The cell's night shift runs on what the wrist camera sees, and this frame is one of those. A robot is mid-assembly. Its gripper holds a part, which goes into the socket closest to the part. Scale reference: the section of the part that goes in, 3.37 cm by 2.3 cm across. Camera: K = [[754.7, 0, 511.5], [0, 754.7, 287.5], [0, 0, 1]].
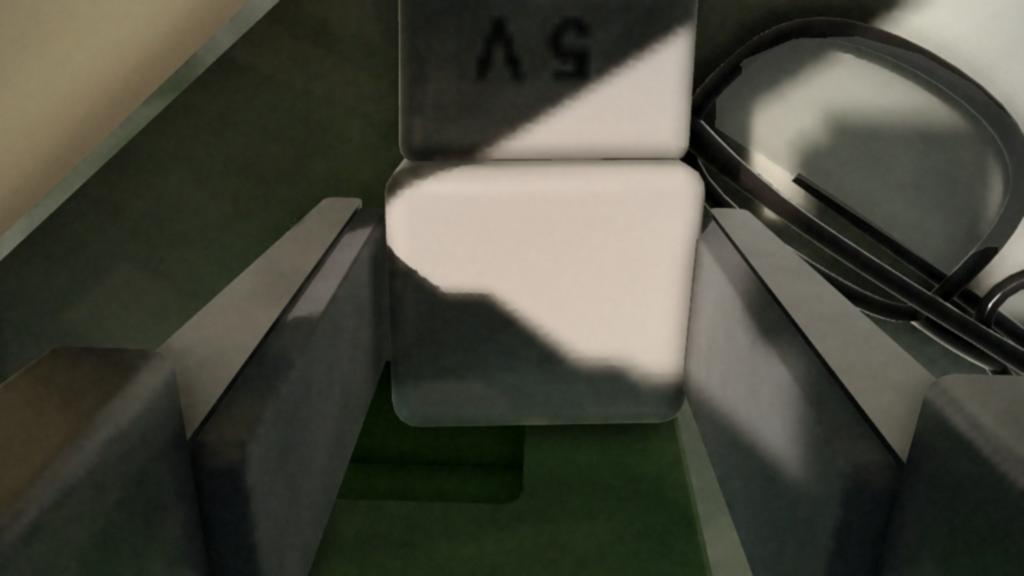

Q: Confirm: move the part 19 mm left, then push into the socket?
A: Not yet. Swing the part's rear end 14 deg closer to the camera, pivoting on its leading end. Turn it 4 deg clockwise, as seen from its rear end. Then make that move, and guide it straight in.
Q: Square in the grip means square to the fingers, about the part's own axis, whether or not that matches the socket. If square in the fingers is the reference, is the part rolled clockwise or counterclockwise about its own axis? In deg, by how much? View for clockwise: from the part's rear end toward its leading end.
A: counterclockwise, 3 deg
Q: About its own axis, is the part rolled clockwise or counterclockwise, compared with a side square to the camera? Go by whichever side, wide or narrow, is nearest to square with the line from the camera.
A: counterclockwise
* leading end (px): (534, 387)
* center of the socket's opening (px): (381, 422)
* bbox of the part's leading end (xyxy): [395, 350, 683, 433]
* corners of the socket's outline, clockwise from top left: (271, 357), (527, 364), (522, 504), (200, 494)
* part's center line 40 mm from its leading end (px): (537, 56)
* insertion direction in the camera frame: [0.00, 0.85, 0.52]
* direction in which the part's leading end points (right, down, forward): [0.00, 0.95, 0.31]
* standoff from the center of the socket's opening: 4 mm
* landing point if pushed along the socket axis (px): (534, 410)
